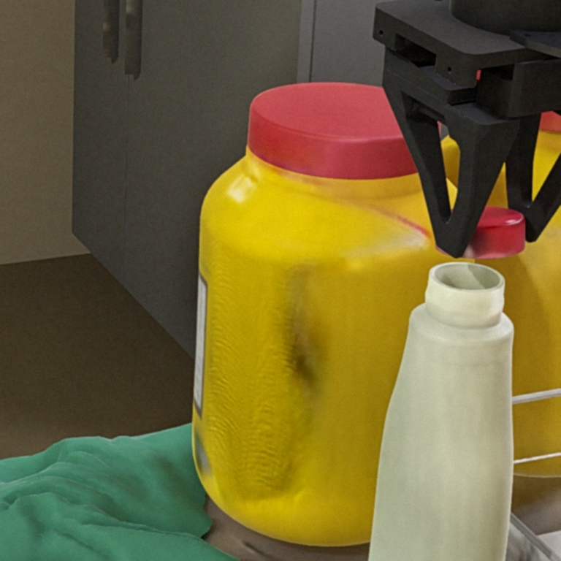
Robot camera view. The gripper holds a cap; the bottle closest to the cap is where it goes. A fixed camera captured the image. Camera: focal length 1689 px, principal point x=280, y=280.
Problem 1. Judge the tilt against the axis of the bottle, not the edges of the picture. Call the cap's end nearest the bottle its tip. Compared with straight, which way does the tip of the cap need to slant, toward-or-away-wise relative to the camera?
Away from the camera
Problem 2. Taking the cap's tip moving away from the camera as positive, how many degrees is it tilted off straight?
-6°
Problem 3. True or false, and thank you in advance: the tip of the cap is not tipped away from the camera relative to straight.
True
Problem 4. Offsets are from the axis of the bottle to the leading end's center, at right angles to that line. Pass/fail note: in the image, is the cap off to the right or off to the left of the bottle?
Off to the right
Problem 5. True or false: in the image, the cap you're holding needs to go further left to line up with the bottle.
True
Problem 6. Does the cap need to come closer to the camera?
No.
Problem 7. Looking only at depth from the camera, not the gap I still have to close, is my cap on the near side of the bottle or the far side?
It's on the near side.
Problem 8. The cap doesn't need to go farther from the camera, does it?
Yes, it does.
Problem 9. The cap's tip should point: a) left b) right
a
